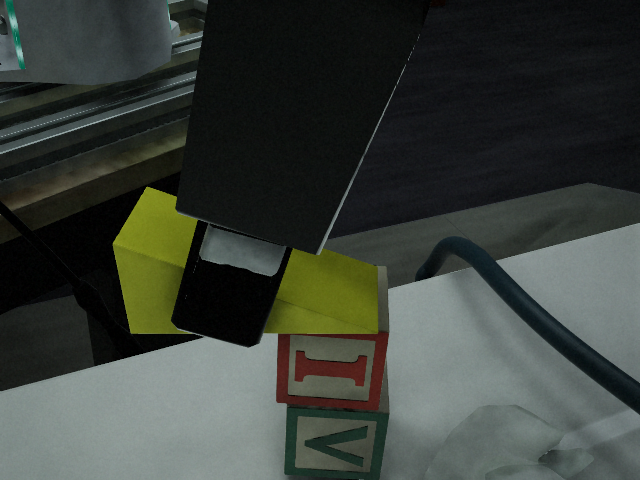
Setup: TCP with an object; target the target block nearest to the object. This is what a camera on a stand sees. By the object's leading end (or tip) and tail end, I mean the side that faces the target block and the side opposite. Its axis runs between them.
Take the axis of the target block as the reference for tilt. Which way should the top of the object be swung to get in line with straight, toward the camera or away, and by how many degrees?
Toward the camera, 4°
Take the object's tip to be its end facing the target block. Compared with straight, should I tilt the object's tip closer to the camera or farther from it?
Farther from the camera.
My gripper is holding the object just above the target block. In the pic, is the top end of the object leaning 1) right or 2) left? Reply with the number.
2
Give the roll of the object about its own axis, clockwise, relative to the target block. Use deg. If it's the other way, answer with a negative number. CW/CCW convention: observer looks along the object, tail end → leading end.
1
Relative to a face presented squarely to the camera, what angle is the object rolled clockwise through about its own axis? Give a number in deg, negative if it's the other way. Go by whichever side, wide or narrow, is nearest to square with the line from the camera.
12
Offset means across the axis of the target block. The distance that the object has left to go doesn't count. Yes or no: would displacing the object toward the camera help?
No
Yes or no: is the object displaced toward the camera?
Yes
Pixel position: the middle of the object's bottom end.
(260, 299)
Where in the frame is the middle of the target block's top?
(335, 292)
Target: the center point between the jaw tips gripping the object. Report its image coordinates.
(226, 294)
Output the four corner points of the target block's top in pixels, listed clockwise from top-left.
(287, 257), (387, 264), (390, 333), (277, 324)
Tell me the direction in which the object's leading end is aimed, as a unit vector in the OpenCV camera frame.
[0.05, 0.86, 0.50]
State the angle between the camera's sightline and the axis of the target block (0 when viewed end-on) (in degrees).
52
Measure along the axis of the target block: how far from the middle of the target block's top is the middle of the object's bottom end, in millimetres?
7 mm
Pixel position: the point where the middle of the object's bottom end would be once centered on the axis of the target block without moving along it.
(337, 272)
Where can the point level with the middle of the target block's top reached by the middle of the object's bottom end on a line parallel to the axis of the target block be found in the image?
(260, 319)
